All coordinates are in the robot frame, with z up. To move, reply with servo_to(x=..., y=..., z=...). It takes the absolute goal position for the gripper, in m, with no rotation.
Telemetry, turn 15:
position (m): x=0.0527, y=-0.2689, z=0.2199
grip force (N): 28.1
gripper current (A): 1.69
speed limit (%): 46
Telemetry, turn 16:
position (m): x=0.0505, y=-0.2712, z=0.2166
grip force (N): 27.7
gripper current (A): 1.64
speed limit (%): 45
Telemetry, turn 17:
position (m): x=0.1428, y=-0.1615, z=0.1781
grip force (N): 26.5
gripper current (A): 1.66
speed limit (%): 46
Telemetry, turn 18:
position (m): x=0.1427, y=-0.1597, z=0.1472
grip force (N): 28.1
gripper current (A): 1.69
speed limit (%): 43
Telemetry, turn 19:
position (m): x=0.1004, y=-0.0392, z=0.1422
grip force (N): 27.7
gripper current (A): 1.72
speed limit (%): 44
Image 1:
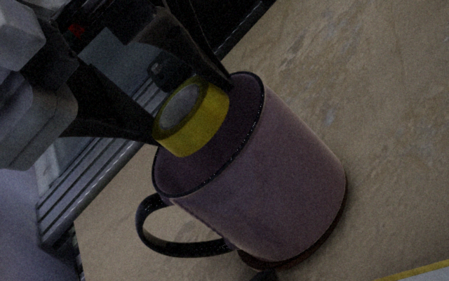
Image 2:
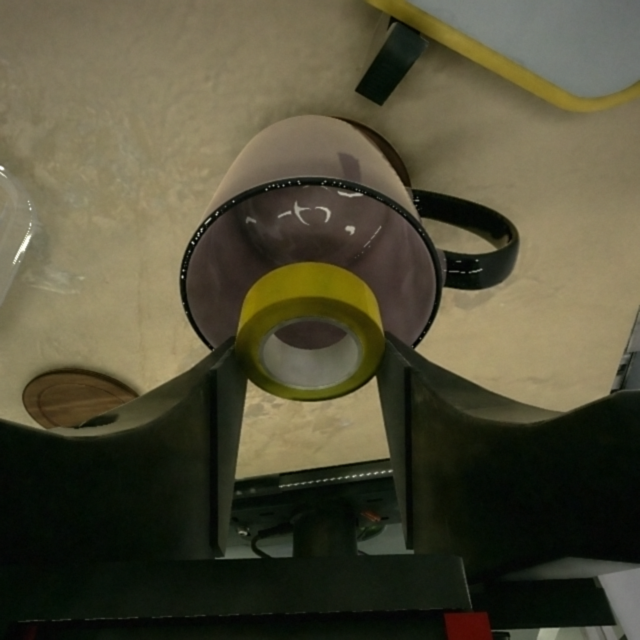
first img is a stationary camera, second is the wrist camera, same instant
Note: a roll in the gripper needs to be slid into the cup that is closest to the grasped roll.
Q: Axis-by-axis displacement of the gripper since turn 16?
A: x=0.0499, y=0.2320, z=-0.0744
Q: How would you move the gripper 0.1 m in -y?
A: servo_to(x=0.1004, y=-0.1392, z=0.1422)
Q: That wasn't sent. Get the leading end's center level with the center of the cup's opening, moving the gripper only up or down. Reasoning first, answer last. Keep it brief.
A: Now at x=0.1004, y=-0.0392, z=0.1422
Move by x=0.0000, y=0.0000, z=-0.0047
x: 0.1004 + 0.0000 = 0.1004
y: -0.0392 + 0.0000 = -0.0392
z: 0.1422 - 0.0047 = 0.1375
=> servo_to(x=0.1004, y=-0.0392, z=0.1375)
